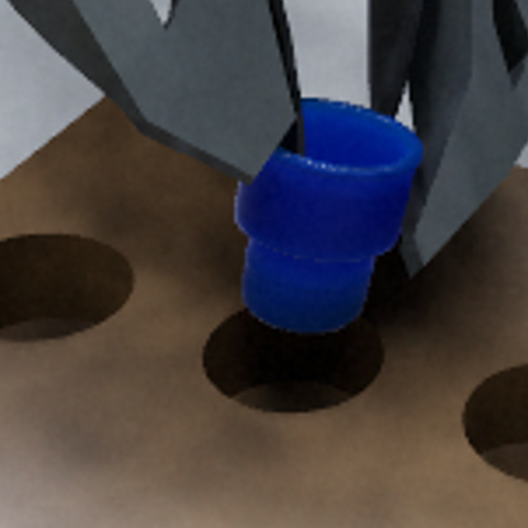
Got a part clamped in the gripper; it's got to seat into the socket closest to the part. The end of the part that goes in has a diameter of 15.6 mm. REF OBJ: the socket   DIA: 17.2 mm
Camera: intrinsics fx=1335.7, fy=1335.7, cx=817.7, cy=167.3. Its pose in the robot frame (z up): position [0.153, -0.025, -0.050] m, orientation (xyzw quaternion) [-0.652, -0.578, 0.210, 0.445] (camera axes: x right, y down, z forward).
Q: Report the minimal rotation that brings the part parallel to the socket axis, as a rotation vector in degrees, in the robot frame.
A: [7, 9, 0]
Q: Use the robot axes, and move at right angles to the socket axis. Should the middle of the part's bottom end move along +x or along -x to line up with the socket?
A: +x
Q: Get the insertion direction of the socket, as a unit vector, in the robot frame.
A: [0.00, 0.00, -1.00]
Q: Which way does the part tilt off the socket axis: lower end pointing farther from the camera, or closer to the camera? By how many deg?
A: Closer, 9°
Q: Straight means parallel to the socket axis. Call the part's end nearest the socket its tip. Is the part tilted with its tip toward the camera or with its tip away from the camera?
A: It's tilted 9° with its tip toward the camera.
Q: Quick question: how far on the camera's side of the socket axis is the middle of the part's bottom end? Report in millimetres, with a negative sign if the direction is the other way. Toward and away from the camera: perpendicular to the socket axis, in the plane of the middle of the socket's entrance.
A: -1.7
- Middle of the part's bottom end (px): (301, 307)
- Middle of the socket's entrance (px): (295, 353)
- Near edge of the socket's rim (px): (292, 413)
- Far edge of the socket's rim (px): (298, 298)
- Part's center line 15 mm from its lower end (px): (327, 176)
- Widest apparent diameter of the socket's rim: 181 px
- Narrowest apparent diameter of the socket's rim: 114 px
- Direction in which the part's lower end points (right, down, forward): [-0.30, 0.89, 0.34]
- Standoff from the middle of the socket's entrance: 4.6 mm
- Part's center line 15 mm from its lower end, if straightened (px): (307, 186)
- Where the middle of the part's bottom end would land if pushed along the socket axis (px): (299, 342)
